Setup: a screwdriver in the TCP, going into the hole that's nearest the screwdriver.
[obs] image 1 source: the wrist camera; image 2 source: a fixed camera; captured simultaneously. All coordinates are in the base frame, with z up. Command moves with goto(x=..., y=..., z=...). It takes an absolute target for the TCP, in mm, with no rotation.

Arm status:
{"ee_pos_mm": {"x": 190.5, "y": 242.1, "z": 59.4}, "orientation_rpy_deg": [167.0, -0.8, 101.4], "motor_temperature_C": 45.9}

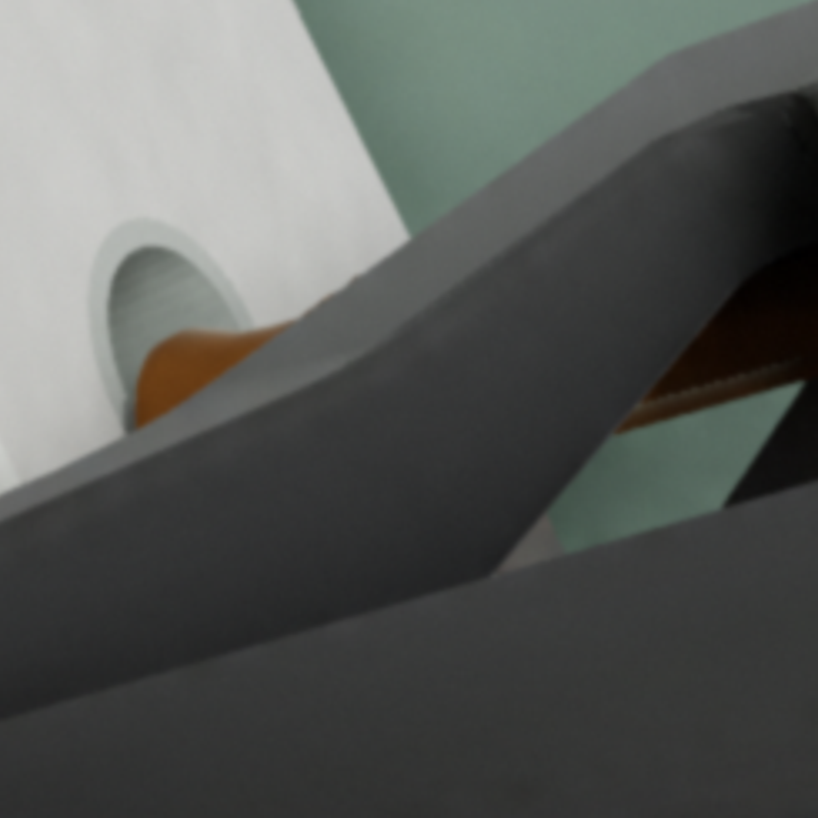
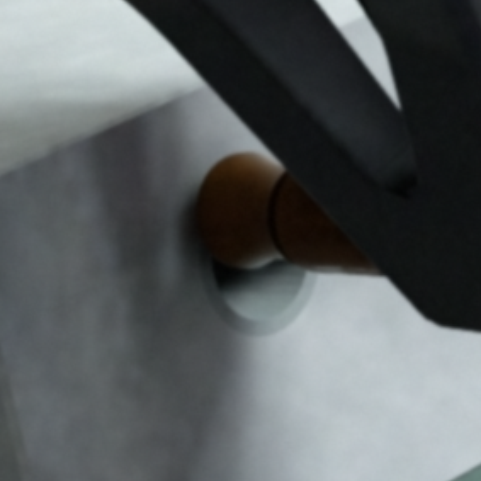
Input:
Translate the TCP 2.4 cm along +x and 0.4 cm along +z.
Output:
goto(x=214.5, y=242.1, z=63.4)

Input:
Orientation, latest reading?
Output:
[167.0, -0.8, 101.4]
